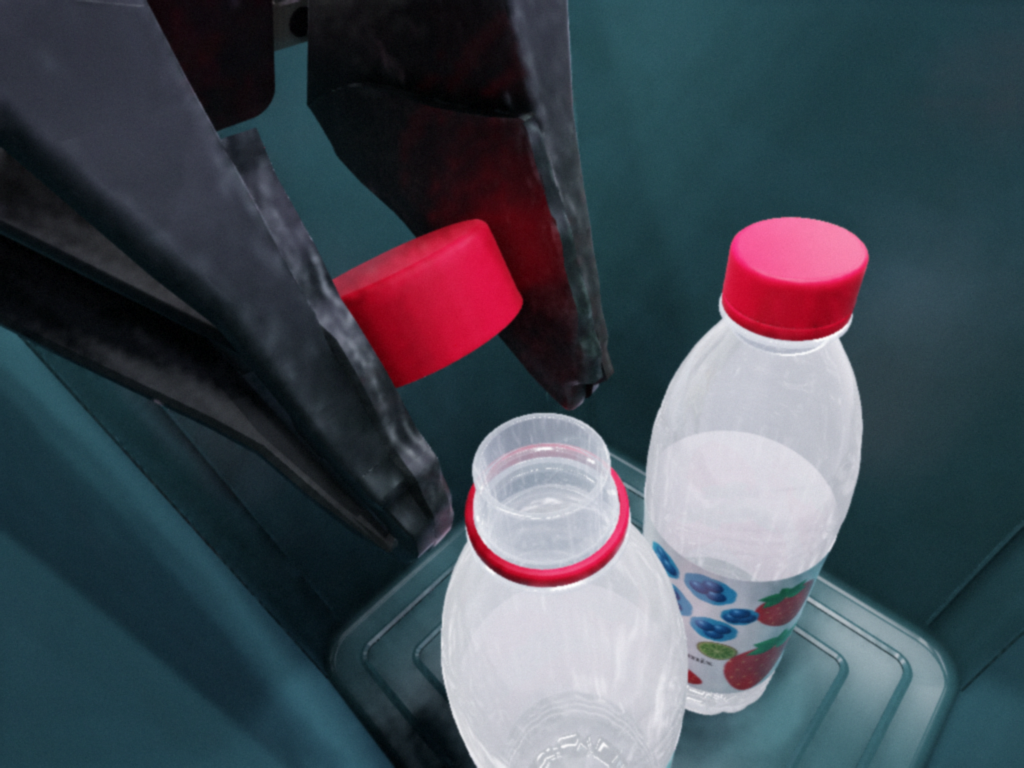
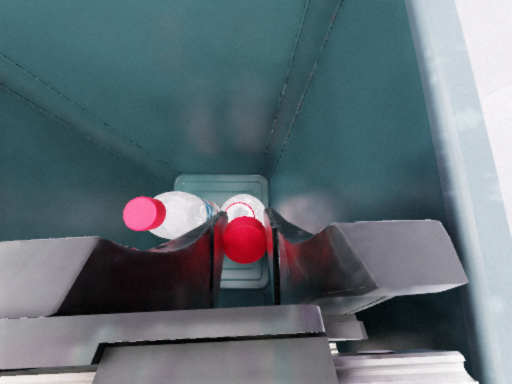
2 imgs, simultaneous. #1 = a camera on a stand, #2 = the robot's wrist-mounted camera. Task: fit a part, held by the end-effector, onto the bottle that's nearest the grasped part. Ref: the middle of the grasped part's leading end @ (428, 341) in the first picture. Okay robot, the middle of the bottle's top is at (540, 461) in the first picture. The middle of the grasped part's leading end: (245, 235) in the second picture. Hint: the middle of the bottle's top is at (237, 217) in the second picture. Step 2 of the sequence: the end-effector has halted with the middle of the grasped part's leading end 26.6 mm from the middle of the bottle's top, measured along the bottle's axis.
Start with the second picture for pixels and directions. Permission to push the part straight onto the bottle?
Not yet. Swing the part's rear end 25 degrees toward the top of the picture, pivoting on its leading end. Move the part 8.6 mm to the left and 12.9 mm toward the top of the picture. Then slide it straight on.
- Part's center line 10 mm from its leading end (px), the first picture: (398, 282)
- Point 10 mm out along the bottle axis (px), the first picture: (536, 422)
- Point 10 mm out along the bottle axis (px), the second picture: (236, 217)
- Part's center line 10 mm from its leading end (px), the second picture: (244, 242)
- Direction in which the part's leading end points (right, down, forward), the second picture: [0.00, -0.28, 0.96]
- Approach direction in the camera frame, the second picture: [0.00, 0.15, 0.99]
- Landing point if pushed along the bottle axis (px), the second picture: (247, 232)
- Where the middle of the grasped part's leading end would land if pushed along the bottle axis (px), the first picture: (457, 454)

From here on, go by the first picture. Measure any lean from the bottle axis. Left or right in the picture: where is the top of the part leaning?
Left

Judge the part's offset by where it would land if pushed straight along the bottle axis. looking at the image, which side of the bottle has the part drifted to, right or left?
left

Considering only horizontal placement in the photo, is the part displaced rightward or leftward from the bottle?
It's displaced leftward.
